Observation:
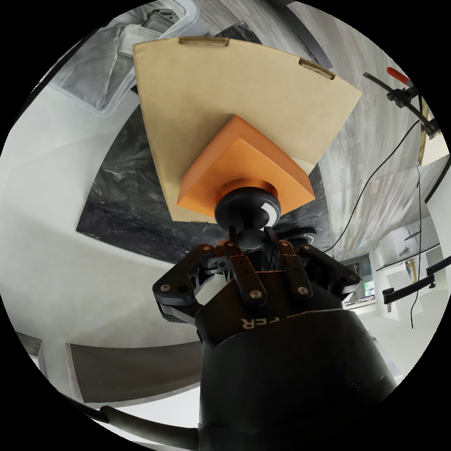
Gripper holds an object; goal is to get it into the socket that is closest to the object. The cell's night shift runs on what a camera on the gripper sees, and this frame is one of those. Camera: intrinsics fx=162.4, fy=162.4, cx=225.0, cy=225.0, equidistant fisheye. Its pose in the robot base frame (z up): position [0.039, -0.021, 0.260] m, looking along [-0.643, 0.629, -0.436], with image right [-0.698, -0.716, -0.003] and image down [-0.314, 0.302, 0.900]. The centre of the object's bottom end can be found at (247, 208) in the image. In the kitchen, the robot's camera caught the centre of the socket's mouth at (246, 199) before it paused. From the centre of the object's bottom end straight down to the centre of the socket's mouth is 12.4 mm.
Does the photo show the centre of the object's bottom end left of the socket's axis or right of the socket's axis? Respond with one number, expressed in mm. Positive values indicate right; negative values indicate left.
1
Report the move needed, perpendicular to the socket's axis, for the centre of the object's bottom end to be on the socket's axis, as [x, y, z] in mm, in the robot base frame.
[0.8, 0.1, 0.0]
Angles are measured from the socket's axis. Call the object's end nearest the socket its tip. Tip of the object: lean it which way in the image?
Right
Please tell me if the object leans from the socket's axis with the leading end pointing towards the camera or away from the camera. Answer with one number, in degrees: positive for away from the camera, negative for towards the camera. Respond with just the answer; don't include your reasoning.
10
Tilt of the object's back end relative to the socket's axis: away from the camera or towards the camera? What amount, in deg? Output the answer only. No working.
towards, 10 degrees
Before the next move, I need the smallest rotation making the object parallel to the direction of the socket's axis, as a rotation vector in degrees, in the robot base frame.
[-7, -7, 0]
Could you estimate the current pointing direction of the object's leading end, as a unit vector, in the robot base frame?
[-0.12, 0.12, -0.98]
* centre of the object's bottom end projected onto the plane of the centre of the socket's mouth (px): (246, 199)
